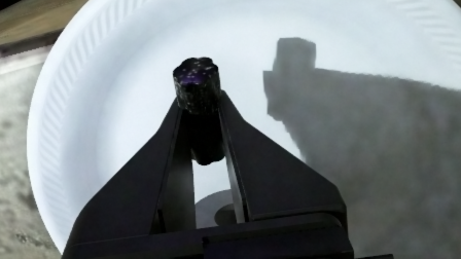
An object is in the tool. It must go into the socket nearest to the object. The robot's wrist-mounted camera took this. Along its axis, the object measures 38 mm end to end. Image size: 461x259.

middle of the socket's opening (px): [234, 215]
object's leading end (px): [208, 150]
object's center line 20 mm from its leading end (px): [201, 110]
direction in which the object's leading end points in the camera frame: [0.12, 0.79, 0.60]
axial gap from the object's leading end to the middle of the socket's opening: 31 mm
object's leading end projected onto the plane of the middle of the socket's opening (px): [219, 221]
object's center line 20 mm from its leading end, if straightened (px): [201, 101]
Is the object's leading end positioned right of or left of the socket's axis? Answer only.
left
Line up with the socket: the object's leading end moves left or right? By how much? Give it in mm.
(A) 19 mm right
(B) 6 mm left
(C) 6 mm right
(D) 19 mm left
C
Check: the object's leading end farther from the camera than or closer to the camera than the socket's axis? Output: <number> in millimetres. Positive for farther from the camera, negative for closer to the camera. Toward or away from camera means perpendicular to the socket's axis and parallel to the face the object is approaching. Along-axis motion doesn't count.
-3
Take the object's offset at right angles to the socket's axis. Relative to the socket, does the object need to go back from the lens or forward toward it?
Back from the lens, 3 mm.
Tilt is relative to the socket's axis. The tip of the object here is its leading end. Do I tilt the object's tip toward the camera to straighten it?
Yes.
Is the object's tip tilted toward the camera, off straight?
No.
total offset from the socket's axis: 7 mm
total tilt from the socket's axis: 18 deg
